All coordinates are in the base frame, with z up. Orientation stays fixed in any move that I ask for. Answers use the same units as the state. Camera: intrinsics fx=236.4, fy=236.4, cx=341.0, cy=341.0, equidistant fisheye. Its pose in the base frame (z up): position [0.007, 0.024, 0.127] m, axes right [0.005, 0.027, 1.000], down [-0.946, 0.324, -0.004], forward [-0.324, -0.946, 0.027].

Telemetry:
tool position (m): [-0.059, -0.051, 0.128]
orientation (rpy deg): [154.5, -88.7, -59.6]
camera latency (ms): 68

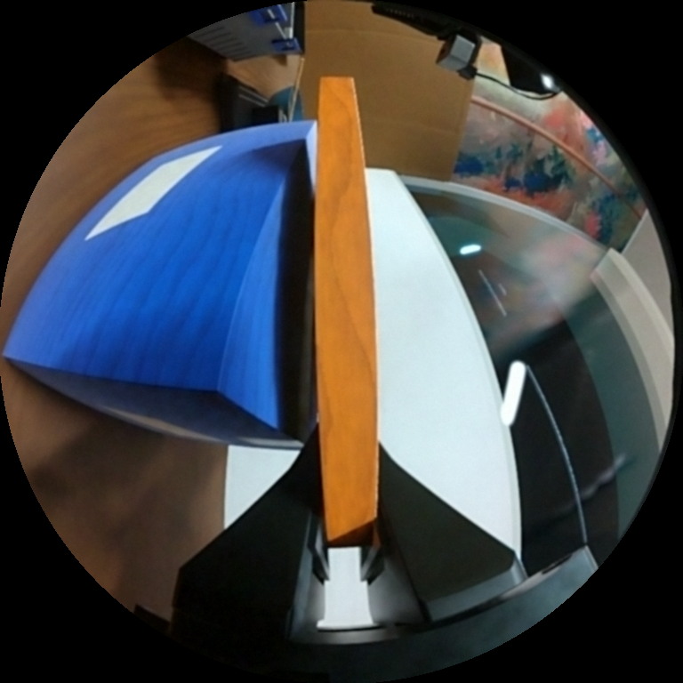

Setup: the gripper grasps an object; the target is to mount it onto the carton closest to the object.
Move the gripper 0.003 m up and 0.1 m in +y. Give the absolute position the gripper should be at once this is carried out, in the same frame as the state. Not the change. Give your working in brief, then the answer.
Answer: Now at [-0.059, -0.051, 0.128]
Move by [0.000, 0.100, 0.003]
x: -0.059 + 0.000 = -0.059
y: -0.051 + 0.100 = 0.049
z: 0.128 + 0.003 = 0.131
So: [-0.059, 0.049, 0.131]

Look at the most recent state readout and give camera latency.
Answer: 68 ms
